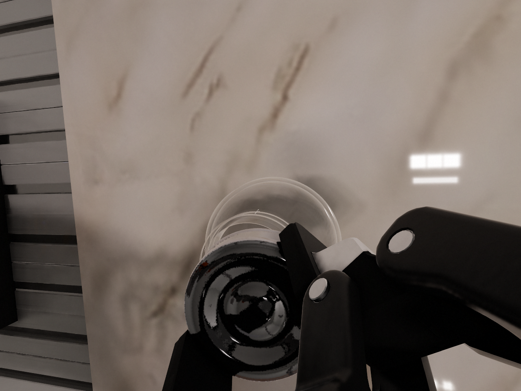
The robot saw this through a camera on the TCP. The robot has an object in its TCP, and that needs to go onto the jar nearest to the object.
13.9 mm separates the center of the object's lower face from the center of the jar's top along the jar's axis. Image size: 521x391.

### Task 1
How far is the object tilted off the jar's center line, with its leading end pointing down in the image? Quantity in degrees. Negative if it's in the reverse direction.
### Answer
0
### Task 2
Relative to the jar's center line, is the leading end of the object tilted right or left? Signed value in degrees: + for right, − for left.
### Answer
-6
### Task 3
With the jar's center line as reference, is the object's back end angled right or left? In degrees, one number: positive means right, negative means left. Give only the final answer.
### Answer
6
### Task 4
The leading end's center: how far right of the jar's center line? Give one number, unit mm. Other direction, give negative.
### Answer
8.8
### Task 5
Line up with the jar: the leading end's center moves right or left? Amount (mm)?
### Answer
left, 8.8 mm
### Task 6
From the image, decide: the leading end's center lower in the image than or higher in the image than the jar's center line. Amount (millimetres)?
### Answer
lower, 3.5 mm
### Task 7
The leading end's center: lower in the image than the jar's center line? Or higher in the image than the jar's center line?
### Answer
lower
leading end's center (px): x=260, y=295
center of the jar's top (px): x=248, y=272
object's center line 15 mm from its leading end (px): x=254, y=315
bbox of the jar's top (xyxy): [198, 217, 304, 325]
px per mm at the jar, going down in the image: 2.3
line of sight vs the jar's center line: 26°
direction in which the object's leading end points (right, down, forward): [0.14, -0.11, 0.98]
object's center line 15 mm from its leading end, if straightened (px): x=249, y=314
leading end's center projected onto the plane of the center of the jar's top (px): x=268, y=282
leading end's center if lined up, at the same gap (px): x=238, y=284
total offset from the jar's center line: 9.5 mm
